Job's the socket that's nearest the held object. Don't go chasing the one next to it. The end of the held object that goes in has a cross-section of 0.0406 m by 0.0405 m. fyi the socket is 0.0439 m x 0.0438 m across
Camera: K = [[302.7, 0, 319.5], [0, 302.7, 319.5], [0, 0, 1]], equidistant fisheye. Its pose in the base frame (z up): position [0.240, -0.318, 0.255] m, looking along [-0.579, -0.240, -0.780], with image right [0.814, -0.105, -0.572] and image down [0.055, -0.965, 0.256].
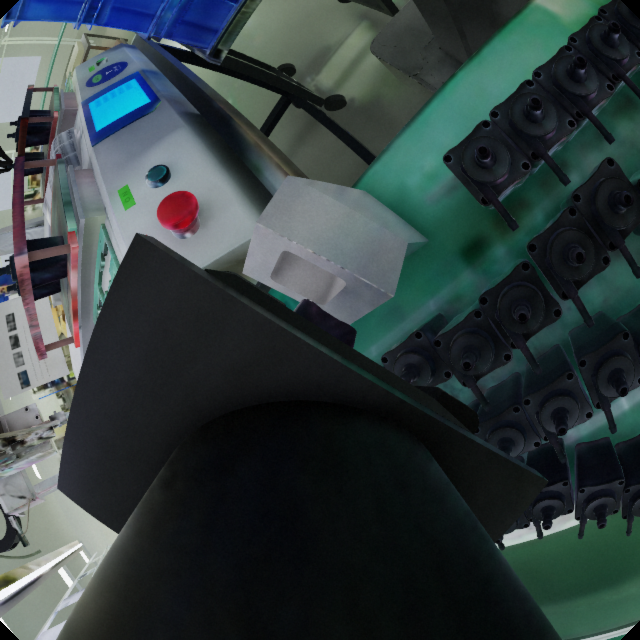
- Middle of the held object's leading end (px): (317, 332)
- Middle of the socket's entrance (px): (305, 280)
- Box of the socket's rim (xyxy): [268, 248, 349, 306]
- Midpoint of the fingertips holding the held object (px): (299, 373)
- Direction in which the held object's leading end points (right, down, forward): [0.29, -0.60, 0.75]
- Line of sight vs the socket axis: 61°
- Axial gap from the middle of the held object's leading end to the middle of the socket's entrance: 29.9 mm
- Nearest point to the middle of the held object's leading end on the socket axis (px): (287, 320)
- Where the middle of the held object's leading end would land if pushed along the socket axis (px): (333, 292)
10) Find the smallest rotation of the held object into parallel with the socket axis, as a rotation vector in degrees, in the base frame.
[21, -10, -10]
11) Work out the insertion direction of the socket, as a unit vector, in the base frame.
[0.00, 0.69, -0.72]
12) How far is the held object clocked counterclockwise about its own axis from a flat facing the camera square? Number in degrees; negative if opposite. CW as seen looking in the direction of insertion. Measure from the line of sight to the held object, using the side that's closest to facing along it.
-9
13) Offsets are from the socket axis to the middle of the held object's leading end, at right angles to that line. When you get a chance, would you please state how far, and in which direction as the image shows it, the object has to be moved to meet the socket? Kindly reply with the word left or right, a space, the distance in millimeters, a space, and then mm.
left 19.6 mm
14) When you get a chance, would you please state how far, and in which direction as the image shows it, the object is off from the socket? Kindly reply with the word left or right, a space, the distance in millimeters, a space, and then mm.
right 19.6 mm
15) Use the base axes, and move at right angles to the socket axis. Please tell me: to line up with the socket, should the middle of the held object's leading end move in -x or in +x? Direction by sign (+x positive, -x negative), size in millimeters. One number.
-14.7
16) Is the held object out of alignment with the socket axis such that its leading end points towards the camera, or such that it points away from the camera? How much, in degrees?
Away, 25°
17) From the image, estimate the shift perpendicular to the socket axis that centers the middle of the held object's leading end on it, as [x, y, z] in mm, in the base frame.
[-14.7, 9.4, 9.0]
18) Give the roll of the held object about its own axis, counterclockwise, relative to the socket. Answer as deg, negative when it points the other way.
1
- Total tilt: 25°
